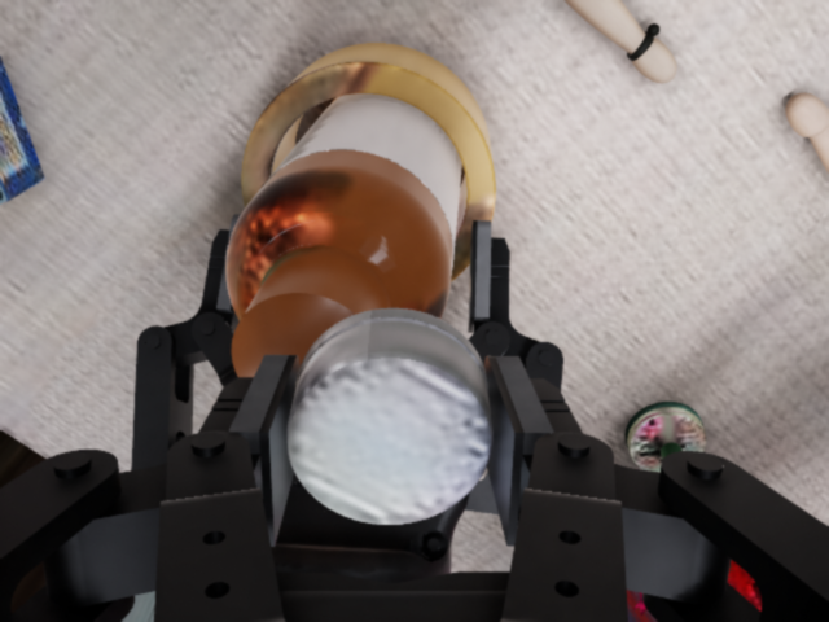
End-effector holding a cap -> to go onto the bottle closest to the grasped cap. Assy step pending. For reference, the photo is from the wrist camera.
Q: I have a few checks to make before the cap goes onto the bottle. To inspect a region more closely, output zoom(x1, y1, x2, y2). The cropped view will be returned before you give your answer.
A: zoom(140, 112, 650, 622)
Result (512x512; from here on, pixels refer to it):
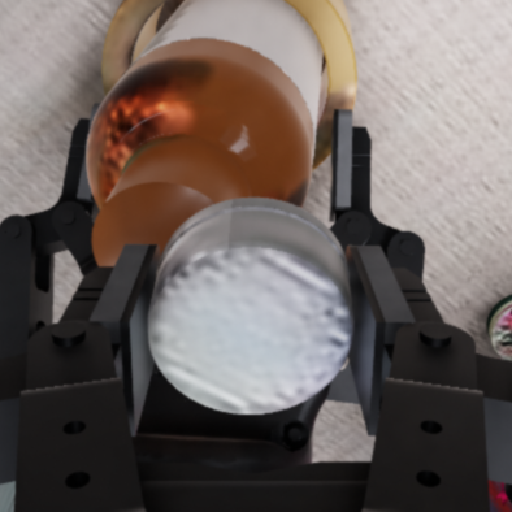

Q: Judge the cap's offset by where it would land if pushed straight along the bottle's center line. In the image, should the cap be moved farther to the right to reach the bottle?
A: No

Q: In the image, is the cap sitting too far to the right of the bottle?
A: Yes

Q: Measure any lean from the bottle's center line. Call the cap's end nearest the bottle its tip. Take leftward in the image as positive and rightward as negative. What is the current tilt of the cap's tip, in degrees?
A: 4°

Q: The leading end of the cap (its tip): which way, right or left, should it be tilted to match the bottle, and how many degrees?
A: Right, 4°

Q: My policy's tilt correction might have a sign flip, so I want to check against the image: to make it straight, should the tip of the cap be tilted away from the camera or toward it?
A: The tip should be tilted toward the camera.

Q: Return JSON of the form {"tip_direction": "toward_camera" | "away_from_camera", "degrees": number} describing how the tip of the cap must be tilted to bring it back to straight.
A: {"tip_direction": "toward_camera", "degrees": 3}

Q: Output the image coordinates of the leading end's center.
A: (253, 283)

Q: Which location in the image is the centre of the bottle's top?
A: (165, 248)

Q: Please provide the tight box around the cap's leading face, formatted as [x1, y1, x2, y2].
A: [156, 196, 348, 360]

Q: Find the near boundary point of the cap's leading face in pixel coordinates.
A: (276, 198)

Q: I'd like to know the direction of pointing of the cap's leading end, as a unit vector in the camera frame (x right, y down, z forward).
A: [-0.03, -0.43, 0.90]

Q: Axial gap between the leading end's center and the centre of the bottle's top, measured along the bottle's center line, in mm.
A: 11.9 mm

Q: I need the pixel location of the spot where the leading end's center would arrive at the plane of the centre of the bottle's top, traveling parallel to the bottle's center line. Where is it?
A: (257, 253)

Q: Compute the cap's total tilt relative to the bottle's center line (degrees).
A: 5°
